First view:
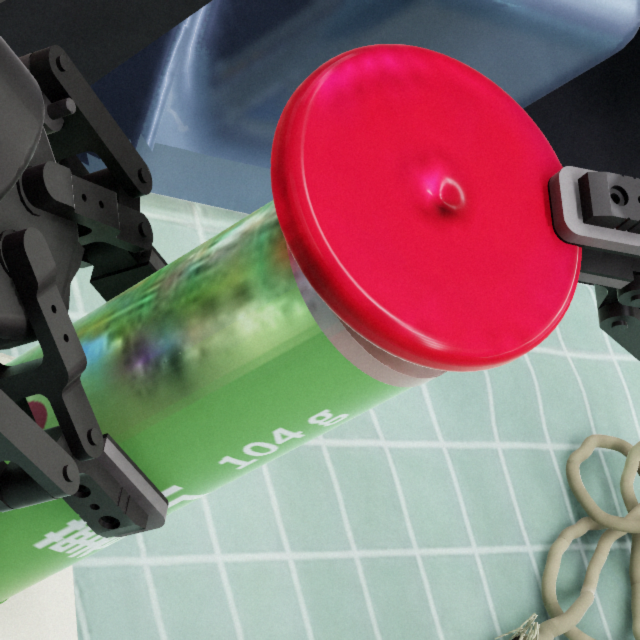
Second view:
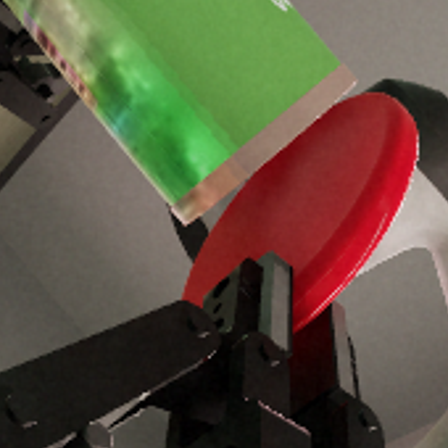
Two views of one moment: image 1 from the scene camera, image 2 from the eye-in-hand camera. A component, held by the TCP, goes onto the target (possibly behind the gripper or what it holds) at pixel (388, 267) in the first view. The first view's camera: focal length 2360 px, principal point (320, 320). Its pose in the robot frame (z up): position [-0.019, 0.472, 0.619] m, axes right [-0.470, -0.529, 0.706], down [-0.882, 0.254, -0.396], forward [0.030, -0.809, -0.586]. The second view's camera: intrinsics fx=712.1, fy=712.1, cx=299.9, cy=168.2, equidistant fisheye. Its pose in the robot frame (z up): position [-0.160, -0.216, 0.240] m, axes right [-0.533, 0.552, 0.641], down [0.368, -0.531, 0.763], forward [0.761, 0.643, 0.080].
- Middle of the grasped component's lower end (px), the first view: (419, 213)
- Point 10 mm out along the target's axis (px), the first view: (414, 252)
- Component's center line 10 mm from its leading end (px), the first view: (438, 198)
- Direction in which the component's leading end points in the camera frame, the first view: [-0.49, 0.39, 0.78]
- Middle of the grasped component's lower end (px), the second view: (277, 208)
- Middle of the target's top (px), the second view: (270, 152)
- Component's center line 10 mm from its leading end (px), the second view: (300, 227)
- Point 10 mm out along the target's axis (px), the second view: (292, 178)
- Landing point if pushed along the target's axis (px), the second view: (246, 172)
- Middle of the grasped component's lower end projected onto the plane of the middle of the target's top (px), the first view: (382, 235)

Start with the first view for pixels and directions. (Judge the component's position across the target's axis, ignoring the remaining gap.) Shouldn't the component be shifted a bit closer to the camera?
Yes

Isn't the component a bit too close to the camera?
No

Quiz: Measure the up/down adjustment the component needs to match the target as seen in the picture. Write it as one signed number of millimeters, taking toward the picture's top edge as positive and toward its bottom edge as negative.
-9 mm

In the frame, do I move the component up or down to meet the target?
down

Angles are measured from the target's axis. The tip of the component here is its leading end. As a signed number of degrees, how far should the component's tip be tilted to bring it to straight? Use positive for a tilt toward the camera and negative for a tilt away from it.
+15°

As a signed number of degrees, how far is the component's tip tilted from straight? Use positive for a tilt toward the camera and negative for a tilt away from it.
-15°
